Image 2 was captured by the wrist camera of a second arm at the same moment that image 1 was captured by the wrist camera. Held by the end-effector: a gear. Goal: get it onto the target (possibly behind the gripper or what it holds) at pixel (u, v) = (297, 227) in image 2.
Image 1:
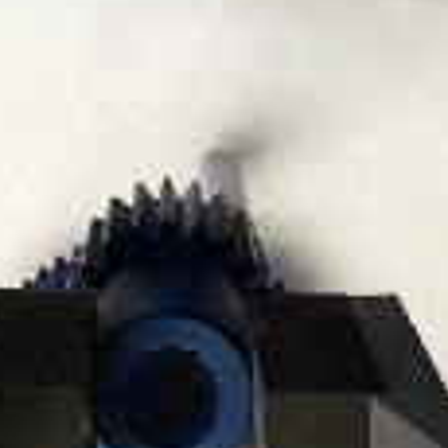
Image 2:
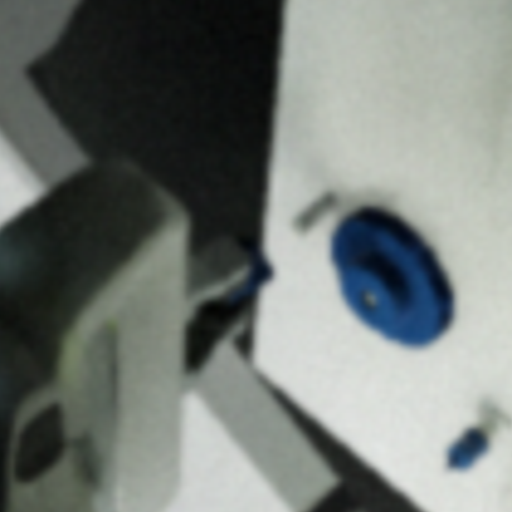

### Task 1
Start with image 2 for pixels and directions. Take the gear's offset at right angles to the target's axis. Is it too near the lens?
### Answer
No
